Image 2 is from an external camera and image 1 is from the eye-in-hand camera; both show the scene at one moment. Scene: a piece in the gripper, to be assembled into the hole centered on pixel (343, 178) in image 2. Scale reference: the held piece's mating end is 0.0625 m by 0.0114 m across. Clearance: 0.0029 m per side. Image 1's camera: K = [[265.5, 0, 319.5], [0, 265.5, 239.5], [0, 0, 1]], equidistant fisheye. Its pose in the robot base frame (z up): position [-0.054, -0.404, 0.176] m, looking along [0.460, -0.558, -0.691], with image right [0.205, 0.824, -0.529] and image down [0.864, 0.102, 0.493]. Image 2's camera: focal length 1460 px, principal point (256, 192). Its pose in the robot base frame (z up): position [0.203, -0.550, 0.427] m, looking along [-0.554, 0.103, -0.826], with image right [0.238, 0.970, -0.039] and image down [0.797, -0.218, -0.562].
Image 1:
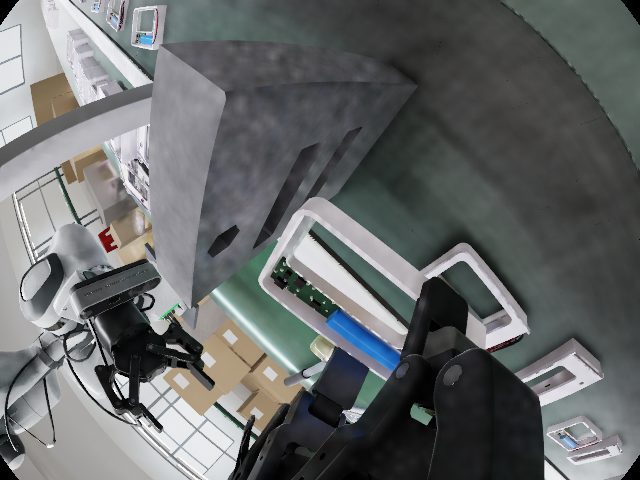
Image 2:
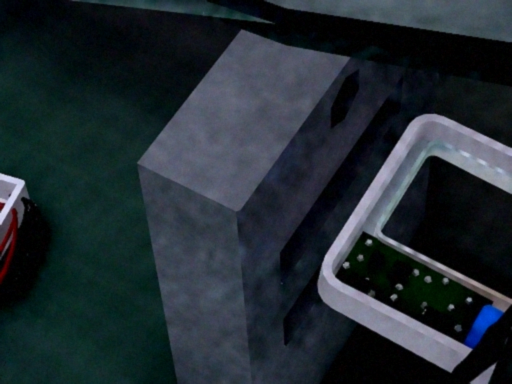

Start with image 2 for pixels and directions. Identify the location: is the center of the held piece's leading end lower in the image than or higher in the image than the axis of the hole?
lower
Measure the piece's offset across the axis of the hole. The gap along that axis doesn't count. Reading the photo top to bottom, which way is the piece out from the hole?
Toward the bottom
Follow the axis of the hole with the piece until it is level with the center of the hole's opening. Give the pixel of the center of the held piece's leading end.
(326, 180)
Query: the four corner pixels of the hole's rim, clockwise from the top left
(403, 74), (400, 111), (281, 286), (279, 252)
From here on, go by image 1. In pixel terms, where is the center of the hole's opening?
(283, 202)
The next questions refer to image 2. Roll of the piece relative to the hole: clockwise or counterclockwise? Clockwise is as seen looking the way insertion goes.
clockwise
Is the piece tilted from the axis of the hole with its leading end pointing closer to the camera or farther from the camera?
closer
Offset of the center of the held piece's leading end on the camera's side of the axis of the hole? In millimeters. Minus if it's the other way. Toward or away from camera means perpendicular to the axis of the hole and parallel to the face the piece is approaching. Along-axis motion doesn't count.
14.2
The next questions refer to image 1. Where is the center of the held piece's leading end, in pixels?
(279, 243)
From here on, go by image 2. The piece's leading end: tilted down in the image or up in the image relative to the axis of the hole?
up
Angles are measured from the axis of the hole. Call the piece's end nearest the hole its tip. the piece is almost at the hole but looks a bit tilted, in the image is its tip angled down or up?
its tip is angled up.
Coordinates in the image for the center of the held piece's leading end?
(365, 198)
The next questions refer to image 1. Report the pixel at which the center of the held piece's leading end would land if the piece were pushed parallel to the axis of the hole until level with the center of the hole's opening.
(260, 225)
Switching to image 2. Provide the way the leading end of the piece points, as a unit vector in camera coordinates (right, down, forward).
[-0.87, -0.46, 0.20]
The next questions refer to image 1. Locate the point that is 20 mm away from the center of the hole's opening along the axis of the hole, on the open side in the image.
(315, 232)
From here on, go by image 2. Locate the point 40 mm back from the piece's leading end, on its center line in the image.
(501, 269)
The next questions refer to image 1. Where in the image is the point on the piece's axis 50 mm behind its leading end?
(368, 309)
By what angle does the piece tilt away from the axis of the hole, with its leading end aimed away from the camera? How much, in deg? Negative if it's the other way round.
-4
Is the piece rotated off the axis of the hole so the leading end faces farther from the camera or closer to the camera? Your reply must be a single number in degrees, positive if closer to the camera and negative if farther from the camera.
4
